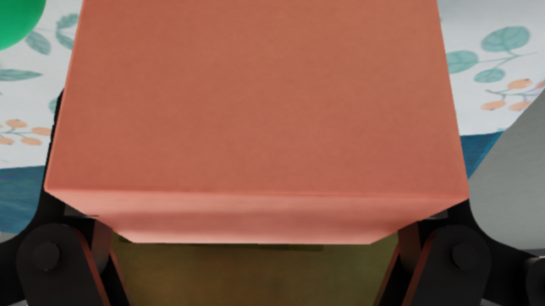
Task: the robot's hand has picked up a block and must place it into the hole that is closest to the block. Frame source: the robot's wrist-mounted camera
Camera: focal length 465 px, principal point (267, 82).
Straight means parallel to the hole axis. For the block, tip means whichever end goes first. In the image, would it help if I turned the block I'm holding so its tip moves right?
No

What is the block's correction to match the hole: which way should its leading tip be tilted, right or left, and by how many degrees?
Left, 15.8 degrees

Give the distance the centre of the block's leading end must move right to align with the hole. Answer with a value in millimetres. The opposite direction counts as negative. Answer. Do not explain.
-0.4

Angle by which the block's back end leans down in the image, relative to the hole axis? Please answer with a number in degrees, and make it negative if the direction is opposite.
5.0

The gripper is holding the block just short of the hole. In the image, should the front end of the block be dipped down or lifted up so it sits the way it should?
down

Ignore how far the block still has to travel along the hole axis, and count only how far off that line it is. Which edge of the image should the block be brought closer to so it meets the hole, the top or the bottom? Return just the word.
top

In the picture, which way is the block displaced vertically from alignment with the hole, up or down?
Down
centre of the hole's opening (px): (230, 152)
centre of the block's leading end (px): (254, 135)
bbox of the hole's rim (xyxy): [118, 60, 324, 252]
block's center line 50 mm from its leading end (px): (266, 63)
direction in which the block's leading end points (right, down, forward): [-0.08, 0.43, 0.90]
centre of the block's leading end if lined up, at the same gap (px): (253, 124)
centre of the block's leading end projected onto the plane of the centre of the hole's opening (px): (231, 162)
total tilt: 16.6 degrees
